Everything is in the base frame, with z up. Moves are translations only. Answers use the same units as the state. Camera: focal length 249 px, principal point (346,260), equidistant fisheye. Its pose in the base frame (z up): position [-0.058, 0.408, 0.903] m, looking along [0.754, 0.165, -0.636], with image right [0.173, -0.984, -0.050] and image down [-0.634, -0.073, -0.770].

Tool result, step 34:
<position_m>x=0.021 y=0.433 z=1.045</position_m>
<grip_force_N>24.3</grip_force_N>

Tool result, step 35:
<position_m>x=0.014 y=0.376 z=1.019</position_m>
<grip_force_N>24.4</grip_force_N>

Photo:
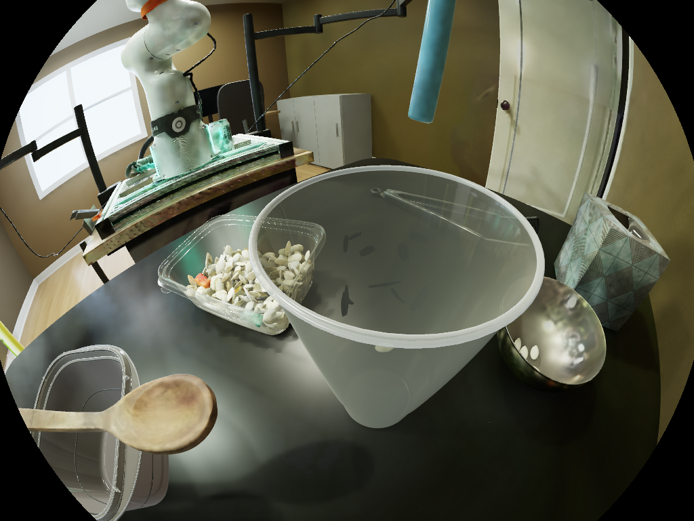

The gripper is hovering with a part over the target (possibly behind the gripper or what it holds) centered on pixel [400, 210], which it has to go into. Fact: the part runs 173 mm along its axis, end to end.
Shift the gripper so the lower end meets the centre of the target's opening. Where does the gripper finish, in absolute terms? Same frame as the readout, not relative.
x=0.018 y=0.380 z=0.989
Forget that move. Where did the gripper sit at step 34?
x=0.021 y=0.433 z=1.045
